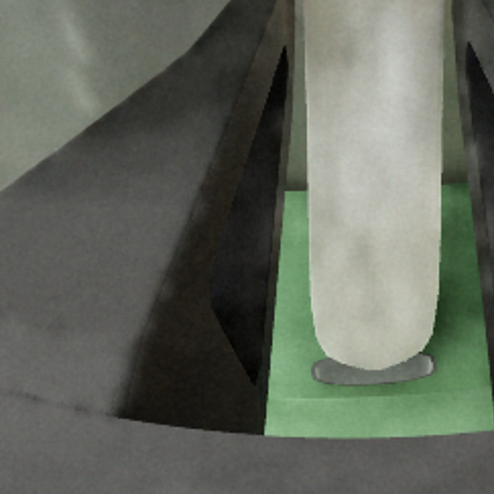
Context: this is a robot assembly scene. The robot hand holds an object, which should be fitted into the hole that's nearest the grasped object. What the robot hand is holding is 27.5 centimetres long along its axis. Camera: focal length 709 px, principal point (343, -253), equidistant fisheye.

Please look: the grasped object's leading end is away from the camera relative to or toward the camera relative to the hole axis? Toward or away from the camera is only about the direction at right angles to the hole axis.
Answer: Away

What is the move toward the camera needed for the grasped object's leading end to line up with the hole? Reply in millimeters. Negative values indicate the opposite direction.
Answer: 1.5

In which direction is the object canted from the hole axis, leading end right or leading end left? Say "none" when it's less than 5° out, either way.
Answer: none

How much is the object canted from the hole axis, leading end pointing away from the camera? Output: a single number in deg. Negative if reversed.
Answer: -1

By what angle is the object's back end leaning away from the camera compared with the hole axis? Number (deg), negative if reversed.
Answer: 1

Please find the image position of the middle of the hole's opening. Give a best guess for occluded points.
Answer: (374, 368)

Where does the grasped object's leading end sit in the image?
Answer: (374, 356)

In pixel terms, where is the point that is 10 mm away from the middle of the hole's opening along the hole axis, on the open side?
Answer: (374, 348)

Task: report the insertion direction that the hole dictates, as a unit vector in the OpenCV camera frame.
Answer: [0.03, 0.99, 0.16]

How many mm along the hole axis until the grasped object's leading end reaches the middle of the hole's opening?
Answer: 3.4 mm

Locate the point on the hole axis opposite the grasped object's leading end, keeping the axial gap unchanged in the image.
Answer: (374, 361)

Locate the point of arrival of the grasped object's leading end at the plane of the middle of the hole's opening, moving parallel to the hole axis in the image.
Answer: (374, 363)
